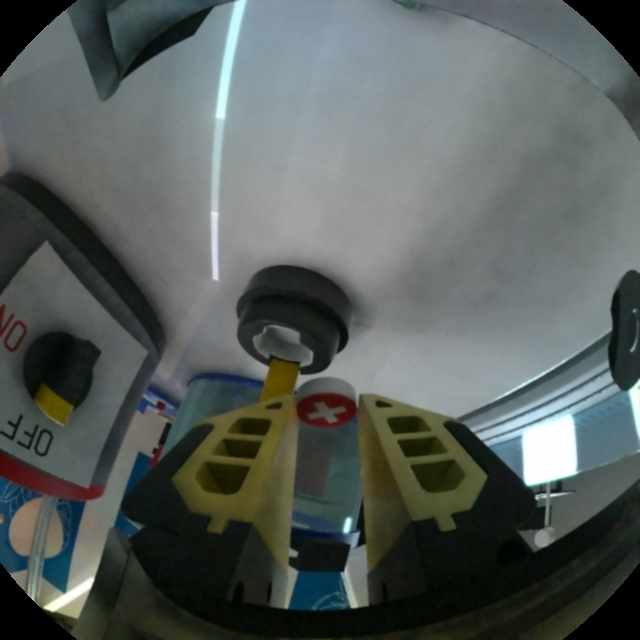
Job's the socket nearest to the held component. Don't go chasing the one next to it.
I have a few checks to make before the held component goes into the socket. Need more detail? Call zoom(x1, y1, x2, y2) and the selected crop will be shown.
zoom(140, 240, 450, 550)
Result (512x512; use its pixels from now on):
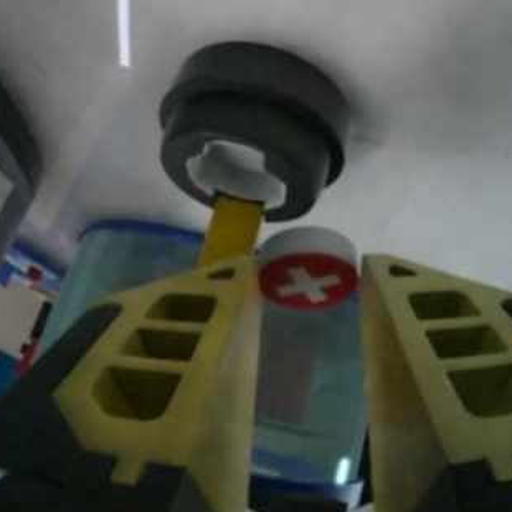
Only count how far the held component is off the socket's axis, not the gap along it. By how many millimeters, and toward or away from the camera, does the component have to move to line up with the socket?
4 mm away from the camera.
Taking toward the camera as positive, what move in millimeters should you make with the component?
-4 mm
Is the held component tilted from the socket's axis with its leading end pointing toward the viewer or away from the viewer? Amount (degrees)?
17 degrees away
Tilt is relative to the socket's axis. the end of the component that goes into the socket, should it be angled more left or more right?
right
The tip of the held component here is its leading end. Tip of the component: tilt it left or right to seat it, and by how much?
Right by 9°
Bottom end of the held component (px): [307, 255]
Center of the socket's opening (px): [234, 180]
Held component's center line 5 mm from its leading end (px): [307, 274]
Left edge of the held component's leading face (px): [259, 248]
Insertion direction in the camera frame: [0.22, -0.78, 0.59]
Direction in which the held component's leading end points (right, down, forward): [0.00, -0.62, 0.78]
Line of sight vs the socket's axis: 62 degrees
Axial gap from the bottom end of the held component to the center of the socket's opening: 16 mm
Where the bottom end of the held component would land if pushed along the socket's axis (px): [321, 196]
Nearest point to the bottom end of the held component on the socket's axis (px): [215, 236]
